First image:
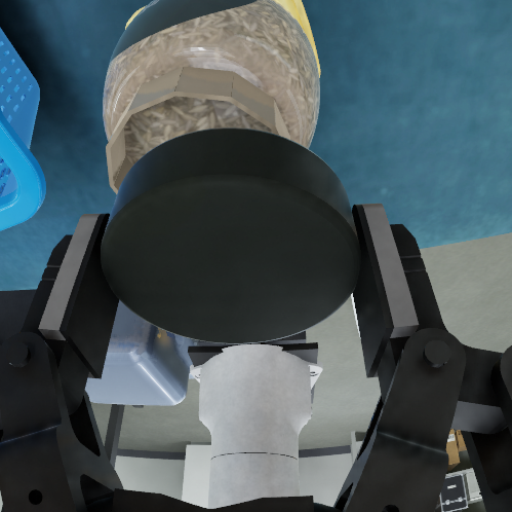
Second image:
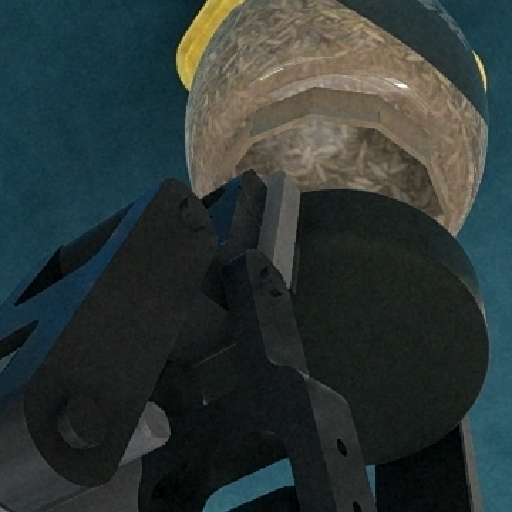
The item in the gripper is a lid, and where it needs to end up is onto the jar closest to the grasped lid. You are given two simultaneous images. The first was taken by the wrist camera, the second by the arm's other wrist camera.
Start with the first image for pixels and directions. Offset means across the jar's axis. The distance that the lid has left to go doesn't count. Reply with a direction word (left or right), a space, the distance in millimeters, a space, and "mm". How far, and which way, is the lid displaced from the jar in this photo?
right 11 mm

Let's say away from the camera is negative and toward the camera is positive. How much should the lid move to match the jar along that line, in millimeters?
+1 mm
